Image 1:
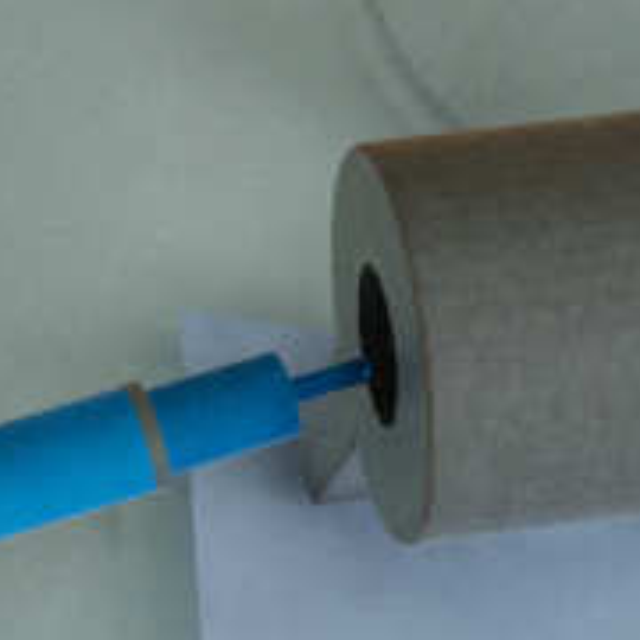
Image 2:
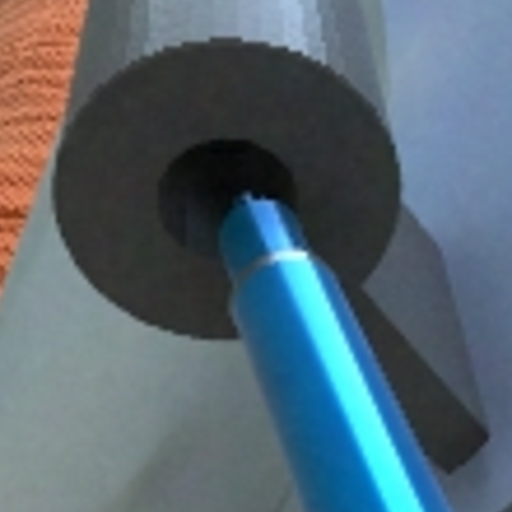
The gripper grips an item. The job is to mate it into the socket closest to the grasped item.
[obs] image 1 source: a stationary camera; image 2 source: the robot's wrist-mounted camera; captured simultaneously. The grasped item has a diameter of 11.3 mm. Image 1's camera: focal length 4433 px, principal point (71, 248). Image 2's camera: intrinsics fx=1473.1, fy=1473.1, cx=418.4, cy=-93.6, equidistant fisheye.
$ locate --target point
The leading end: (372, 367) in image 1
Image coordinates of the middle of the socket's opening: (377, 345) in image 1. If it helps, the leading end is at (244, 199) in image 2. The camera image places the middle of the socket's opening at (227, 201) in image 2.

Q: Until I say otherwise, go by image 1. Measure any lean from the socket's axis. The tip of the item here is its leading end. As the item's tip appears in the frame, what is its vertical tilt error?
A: Tip tilted up

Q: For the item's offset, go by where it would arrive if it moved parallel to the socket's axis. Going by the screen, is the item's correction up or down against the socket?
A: The correction is up on the screen.

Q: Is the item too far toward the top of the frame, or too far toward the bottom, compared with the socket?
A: Too far toward the bottom
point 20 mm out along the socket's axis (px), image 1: (182, 370)
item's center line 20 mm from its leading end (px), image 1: (183, 424)
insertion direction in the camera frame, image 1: [0.98, -0.12, 0.14]
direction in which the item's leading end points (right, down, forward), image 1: [0.95, -0.28, 0.15]
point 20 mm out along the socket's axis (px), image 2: (230, 297)
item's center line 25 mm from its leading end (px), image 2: (288, 307)
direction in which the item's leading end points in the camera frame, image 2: [-0.28, -0.26, 0.92]
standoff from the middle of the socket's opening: 0.8 mm
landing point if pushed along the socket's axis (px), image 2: (244, 195)
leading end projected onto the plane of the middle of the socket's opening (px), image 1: (380, 366)

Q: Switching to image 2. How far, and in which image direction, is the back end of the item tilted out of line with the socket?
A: 9° to the right

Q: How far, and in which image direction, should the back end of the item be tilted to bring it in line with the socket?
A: 9° to the left
